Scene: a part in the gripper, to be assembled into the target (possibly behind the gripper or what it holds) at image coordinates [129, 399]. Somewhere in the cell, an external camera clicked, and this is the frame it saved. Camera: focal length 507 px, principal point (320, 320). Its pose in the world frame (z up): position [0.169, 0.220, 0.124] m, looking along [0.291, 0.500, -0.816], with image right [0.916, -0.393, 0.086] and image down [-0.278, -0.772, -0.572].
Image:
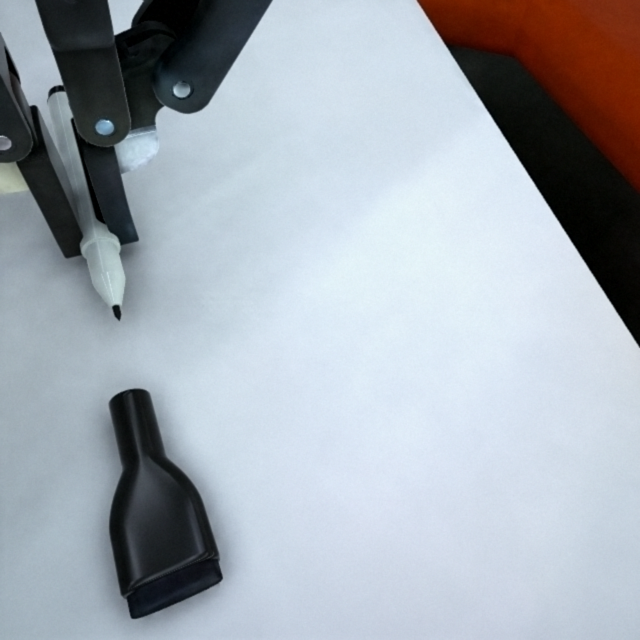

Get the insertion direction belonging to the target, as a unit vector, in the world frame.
[0.00, -1.00, 0.01]
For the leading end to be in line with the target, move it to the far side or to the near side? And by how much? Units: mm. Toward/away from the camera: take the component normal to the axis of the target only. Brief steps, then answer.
Leading end at (119, 321), target at (129, 399)
Gap along the axis ≈ 21.9 mm
Pushed straight in, it lands at (137, 390)
Its miss has a component of 6.4 px to the near side
Scale that way ≈ 2.02 px/mm
Offset = 6.4 / 2.02 = 3.2 mm
Answer: 3.2 mm to the far side
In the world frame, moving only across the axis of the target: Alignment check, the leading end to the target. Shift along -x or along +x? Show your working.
Move right ≈ -2.1 mm, along [1.00, 0.00, -0.09]
Move to the far side ≈ 3.2 mm, along [-0.09, -0.01, -1.00]
x: -2.1 × 1.0 + 3.2 × -0.09 = -2.4 mm
Answer: -x
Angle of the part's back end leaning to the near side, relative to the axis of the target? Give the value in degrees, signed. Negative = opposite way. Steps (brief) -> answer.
Leading end at (119, 321)
50 mm back along its center line: (86, 193)
If it were straight, that would be at (88, 199)
The difference has a component of 6.9 px to the near side
At about 2.59 px/mm, that's 6.9 / 2.59 = 2.7 mm
Its back end leans asin(2.7 / 50) = 3° that way, so its leading end points to the far side
Answer: 3
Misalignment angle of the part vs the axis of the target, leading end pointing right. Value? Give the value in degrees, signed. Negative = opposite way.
0
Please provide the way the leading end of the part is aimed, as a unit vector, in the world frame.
[0.00, -1.00, -0.05]
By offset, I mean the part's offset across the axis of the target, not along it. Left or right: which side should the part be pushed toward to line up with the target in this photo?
left
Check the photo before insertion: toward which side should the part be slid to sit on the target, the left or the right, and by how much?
The left, 2.1 mm
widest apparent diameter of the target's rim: 38 px
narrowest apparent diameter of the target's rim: 17 px
